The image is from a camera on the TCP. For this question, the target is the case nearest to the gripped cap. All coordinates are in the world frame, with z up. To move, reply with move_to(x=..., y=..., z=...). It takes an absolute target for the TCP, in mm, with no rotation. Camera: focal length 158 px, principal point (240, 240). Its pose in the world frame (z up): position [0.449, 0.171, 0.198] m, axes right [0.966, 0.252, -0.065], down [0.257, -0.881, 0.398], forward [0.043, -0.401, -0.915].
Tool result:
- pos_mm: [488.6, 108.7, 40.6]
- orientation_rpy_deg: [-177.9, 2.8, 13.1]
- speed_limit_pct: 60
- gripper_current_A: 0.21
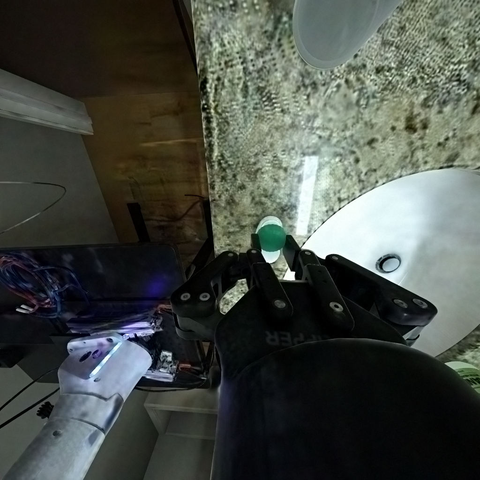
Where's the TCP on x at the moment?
488.6
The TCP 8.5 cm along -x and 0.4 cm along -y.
move_to(x=403.6, y=104.7, z=40.6)
